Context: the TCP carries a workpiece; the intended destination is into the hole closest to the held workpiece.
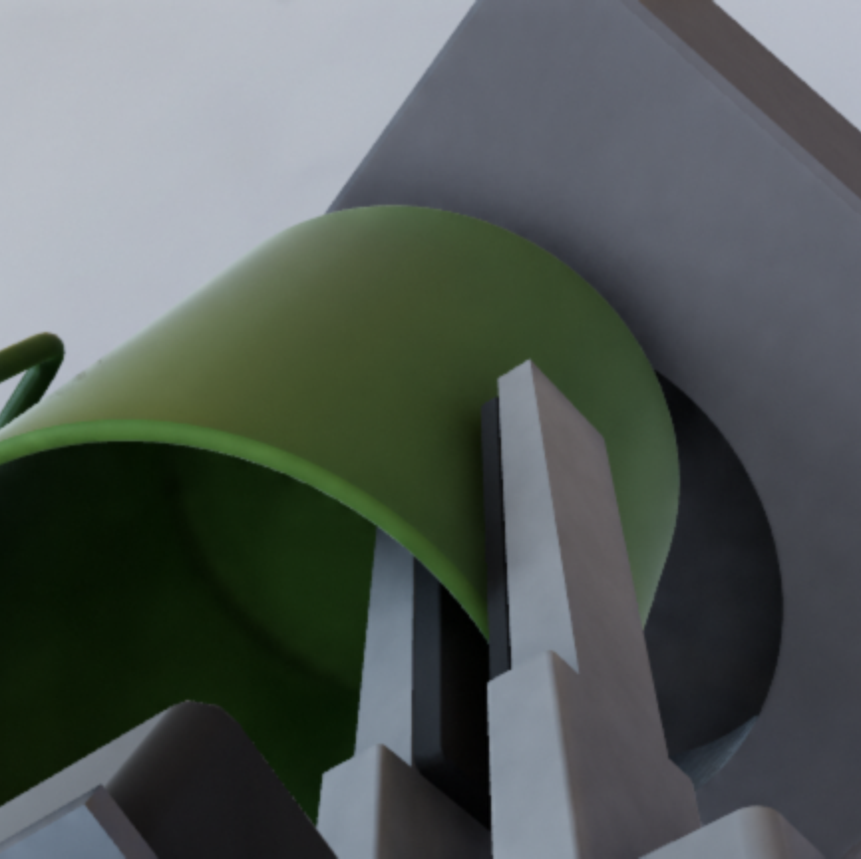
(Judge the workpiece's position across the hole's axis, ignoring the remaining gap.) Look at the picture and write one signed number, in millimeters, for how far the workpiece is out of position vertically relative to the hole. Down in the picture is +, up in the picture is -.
-18.9 mm
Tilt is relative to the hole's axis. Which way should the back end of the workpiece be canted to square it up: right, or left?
It should be canted left.
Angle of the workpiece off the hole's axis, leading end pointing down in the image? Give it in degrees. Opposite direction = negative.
-6
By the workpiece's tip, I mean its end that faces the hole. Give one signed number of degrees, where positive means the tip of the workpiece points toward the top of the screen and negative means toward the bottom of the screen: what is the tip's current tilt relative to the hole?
6
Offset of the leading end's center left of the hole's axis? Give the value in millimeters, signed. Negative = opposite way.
13.0
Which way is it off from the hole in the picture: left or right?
Left
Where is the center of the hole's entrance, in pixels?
[523, 583]
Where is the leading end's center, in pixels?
[414, 465]
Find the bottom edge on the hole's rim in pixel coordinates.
[524, 827]
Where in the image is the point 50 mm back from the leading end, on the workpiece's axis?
[305, 617]
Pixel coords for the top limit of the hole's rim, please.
[523, 321]
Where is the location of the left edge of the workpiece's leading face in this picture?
[163, 457]
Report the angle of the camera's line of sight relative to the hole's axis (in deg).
29 degrees
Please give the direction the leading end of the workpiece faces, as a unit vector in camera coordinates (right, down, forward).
[0.19, -0.34, 0.92]
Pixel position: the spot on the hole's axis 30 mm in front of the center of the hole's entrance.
[436, 650]
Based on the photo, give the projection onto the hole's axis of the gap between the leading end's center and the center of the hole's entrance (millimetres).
9.3 mm
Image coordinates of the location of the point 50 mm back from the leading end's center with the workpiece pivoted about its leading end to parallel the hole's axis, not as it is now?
[228, 567]
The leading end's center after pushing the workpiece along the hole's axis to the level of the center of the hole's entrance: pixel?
[442, 450]
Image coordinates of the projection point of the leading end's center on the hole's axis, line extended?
[498, 602]
